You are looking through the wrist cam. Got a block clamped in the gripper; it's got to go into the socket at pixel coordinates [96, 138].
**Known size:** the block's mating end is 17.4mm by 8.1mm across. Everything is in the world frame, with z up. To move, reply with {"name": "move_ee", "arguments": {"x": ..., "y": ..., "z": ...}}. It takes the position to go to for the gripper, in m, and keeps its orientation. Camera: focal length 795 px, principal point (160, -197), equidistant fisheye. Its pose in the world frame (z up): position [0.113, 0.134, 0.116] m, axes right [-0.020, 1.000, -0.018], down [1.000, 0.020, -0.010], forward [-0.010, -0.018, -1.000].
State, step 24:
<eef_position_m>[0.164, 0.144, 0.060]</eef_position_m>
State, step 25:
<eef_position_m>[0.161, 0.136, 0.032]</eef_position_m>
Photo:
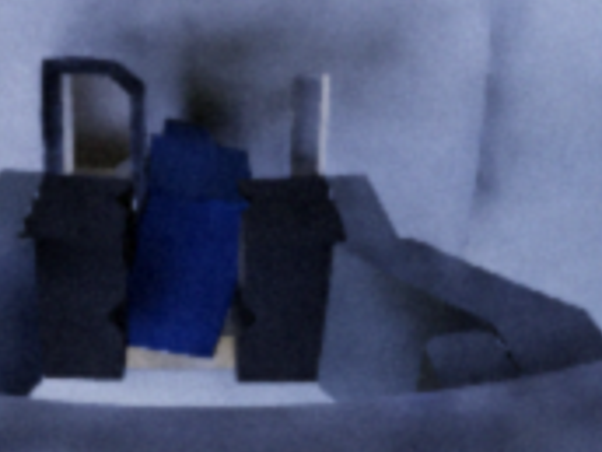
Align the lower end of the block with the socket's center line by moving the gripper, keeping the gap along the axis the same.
{"name": "move_ee", "arguments": {"x": 0.156, "y": 0.124, "z": 0.032}}

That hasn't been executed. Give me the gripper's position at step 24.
[0.164, 0.144, 0.060]
